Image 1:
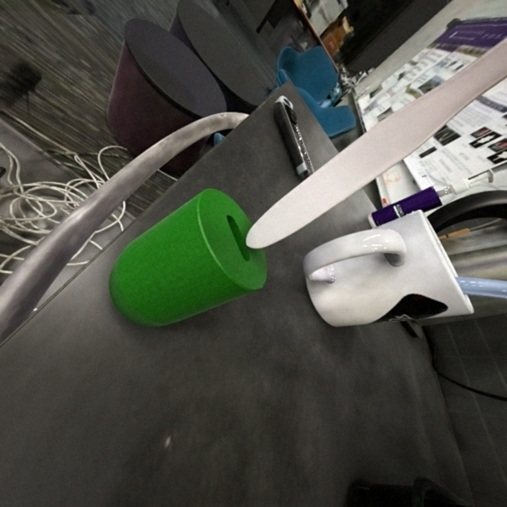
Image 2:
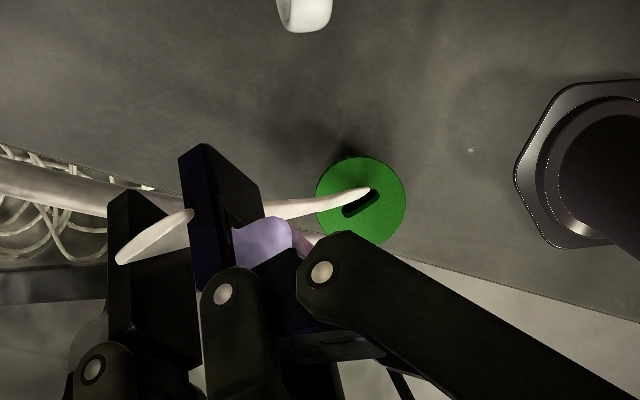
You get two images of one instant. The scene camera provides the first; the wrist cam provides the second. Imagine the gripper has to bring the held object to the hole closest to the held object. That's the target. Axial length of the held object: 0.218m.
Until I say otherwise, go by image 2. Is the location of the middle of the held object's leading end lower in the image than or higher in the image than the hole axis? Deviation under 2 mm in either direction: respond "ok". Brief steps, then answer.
Leading end at [363, 193], hole at [359, 202]
Gap along the axis ≈ 1.0 mm
Pushed straight in, it lands at [363, 193]
Its miss has a component of 8.9 px up in the image
Scale that way ≈ 2.07 px/mm
Offset = 8.9 / 2.07 = 4.3 mm
So: higher
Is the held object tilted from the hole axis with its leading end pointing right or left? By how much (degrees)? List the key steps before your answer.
Leading end at [363, 193]
50 mm back along its center line: [340, 198]
If it were straight, that would be at [366, 198]
The difference has a component of 25.8 px left
At about 2.42 px/mm, that's 25.8 / 2.42 = 10.7 mm
Its back end leans asin(10.7 / 50) = 12° that way, so its leading end points right
So: 12 degrees right
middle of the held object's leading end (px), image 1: [247, 245]
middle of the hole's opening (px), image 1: [239, 237]
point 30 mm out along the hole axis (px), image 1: [308, 200]
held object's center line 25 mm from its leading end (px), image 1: [298, 207]
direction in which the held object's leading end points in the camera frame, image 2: [0.25, -0.05, 0.97]
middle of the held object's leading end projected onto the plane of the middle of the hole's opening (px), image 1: [245, 246]
